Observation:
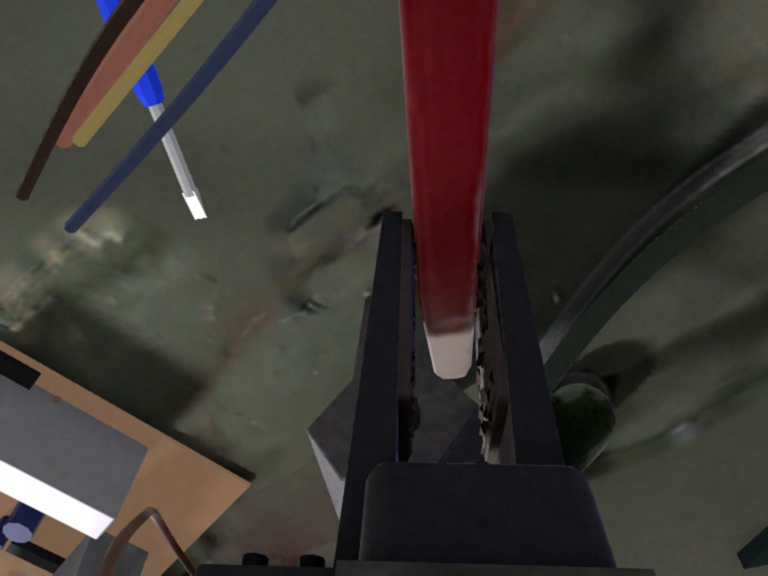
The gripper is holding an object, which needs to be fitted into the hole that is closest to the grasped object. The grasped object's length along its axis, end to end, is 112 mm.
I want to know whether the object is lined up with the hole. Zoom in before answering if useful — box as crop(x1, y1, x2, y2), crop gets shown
crop(330, 140, 700, 510)
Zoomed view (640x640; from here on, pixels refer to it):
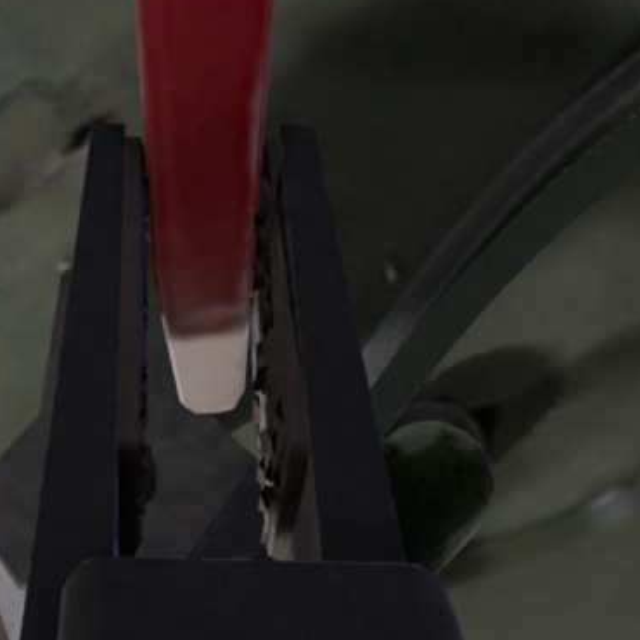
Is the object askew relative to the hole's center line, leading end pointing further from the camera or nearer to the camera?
further
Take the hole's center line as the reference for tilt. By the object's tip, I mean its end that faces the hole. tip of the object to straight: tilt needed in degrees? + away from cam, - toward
-3.2°
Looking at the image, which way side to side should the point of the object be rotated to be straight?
Right
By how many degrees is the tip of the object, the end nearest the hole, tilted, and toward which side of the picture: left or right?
8.5° to the left
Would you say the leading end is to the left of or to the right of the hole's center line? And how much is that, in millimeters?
right, 17.8 mm
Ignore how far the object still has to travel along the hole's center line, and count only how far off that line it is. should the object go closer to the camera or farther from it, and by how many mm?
farther from the camera, 7.8 mm
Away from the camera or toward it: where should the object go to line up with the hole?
Away from it
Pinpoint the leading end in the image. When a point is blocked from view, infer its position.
x=208, y=391
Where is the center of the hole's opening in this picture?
x=105, y=478
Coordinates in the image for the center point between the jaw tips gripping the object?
x=197, y=202
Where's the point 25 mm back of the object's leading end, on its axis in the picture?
x=205, y=240
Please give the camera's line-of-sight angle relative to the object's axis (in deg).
51.3 degrees
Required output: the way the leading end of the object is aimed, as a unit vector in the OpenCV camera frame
[0.07, 0.84, 0.53]
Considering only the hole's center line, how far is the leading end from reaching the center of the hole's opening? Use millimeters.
17.2 mm
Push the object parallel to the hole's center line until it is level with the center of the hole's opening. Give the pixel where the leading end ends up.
x=228, y=483
